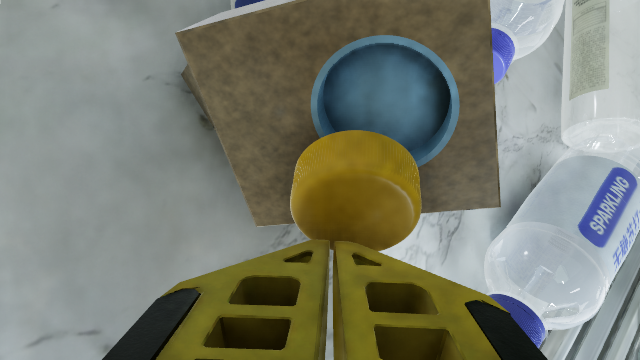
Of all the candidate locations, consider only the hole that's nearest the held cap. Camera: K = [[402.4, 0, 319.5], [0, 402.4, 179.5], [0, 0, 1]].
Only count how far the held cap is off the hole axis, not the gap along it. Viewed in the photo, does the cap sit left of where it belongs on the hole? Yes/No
Yes

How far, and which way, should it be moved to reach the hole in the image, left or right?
2.1 mm right

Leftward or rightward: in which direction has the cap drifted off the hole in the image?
Leftward

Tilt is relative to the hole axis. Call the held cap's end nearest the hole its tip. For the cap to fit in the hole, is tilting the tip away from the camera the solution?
Yes

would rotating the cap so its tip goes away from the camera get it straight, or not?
yes

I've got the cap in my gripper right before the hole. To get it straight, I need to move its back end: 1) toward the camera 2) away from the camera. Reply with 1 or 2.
1

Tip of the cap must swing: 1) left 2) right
2

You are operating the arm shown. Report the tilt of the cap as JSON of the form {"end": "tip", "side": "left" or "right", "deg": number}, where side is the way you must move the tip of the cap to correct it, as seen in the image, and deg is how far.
{"end": "tip", "side": "right", "deg": 8.3}

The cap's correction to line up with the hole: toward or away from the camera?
Toward

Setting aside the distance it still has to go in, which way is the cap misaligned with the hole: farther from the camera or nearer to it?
Farther
